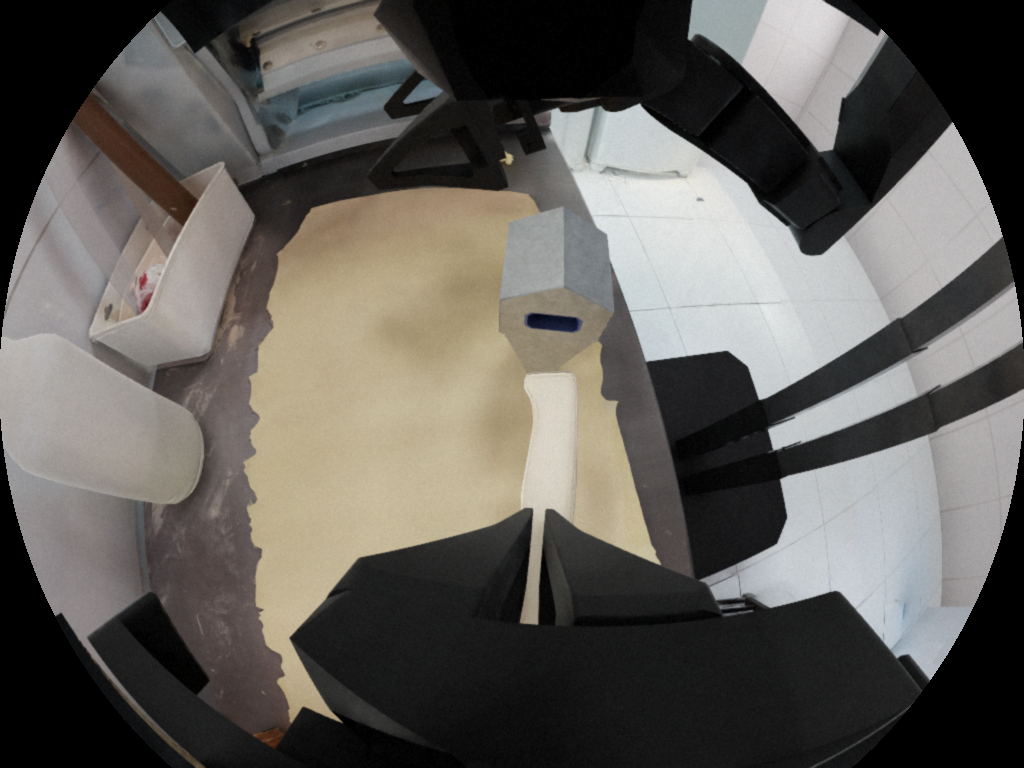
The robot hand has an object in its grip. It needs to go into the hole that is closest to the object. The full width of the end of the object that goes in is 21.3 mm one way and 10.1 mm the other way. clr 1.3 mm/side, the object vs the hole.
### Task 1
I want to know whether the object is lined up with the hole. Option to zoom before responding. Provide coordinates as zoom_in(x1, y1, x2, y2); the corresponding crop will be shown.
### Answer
zoom_in(350, 210, 700, 560)
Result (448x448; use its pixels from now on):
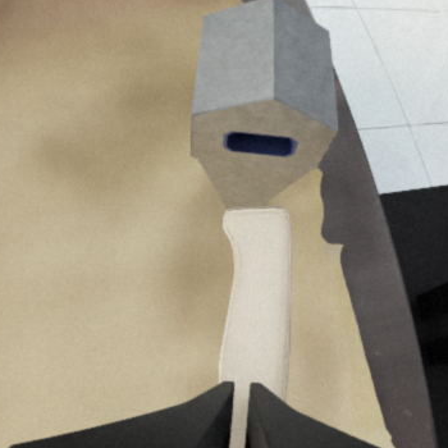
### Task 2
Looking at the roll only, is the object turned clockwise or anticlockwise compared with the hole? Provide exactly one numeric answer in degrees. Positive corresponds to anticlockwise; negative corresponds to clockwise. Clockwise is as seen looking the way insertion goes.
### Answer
18
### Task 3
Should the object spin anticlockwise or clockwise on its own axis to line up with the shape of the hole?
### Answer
clockwise
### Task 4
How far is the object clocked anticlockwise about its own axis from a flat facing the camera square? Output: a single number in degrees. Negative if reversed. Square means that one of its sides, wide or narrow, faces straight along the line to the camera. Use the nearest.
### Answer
10
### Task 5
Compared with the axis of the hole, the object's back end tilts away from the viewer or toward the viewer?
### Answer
toward
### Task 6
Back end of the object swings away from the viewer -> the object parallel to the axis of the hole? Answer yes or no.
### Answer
yes
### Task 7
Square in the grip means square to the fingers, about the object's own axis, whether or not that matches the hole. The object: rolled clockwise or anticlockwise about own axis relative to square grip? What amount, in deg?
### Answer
10 deg anticlockwise
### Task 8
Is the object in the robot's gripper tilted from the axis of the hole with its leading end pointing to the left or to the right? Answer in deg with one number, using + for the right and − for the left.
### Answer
0
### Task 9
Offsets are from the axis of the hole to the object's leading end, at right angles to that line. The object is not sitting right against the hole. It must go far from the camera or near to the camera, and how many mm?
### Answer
Far from the camera, by 3 mm.
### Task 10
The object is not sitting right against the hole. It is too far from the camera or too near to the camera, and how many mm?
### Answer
Too near to the camera, by 3 mm.
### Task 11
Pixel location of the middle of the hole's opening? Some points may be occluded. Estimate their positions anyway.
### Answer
[260, 144]
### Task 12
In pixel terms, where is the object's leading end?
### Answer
[258, 211]
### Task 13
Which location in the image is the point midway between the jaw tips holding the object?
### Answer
[240, 403]
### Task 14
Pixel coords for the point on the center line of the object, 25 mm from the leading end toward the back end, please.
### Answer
[254, 285]
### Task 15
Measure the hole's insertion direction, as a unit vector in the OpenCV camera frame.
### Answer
[0.08, -0.93, 0.35]
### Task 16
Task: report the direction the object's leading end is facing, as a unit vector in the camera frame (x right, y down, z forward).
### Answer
[0.09, -0.89, 0.45]
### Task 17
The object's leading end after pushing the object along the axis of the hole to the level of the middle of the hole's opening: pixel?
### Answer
[260, 139]
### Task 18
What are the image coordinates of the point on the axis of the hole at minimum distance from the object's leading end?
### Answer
[257, 214]
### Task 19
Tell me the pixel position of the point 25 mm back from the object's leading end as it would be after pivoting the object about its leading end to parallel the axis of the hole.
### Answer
[254, 287]
